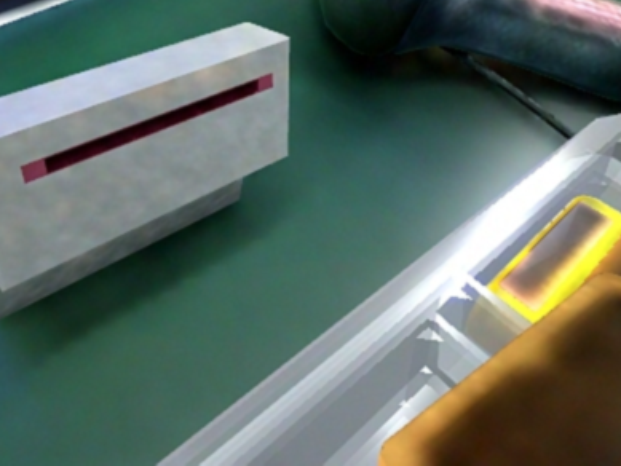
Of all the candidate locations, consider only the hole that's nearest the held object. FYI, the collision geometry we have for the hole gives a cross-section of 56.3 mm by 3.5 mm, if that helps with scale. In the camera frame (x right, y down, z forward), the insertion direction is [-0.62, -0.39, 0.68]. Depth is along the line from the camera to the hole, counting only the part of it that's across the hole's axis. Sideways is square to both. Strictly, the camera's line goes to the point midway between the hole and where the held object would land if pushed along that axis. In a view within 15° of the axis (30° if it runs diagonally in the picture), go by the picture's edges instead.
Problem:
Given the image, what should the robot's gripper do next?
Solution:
Swing the held object's rear end 4° down in the image and 4° away from the camera, pivoting on its leading end. Turn it 7° counterclockwise, as seen from its rear end. Move the held object 0.7 mm up in the image. Then guide it straight in.
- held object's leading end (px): [509, 348]
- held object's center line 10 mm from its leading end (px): [591, 394]
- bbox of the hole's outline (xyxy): [43, 78, 258, 173]
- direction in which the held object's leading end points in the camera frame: [-0.61, -0.31, 0.73]
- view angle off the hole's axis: 40°
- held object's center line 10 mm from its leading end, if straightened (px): [589, 400]
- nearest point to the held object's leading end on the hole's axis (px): [511, 343]
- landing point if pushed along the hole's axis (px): [162, 125]
